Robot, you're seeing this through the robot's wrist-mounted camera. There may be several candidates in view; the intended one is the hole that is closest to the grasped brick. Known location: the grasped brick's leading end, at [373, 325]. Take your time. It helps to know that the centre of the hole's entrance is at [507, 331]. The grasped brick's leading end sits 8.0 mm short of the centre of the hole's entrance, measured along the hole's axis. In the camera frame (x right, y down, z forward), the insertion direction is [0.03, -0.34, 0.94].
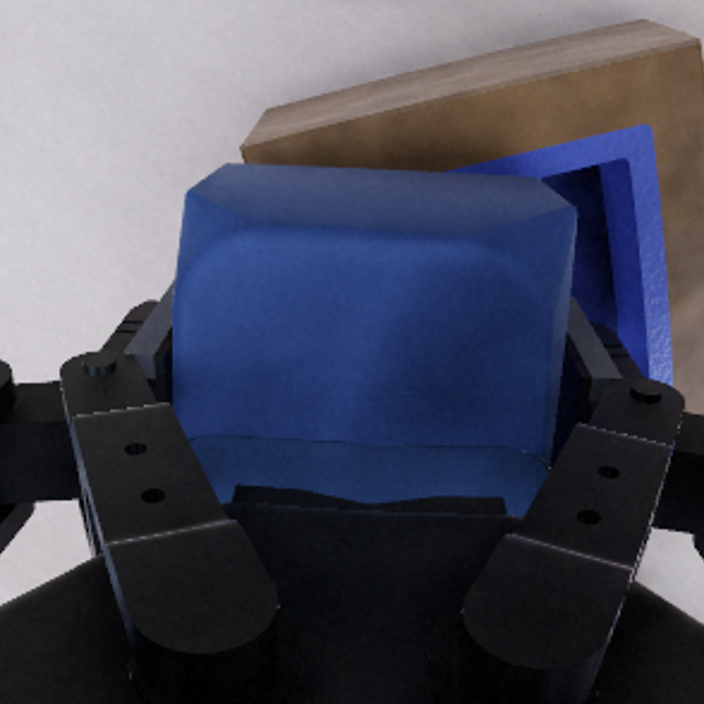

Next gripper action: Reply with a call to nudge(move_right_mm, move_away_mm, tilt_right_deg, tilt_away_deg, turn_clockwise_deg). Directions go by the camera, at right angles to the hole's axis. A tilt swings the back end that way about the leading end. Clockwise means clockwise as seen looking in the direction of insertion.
nudge(28.7, 10.7, -2, 8, -17)
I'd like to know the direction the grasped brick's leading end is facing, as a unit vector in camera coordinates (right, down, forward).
[0.02, -0.20, 0.98]
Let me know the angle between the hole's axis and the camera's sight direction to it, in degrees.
30
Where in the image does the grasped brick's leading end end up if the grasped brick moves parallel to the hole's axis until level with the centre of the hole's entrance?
[374, 307]
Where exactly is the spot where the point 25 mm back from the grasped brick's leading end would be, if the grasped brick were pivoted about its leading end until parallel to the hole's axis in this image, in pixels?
[371, 389]
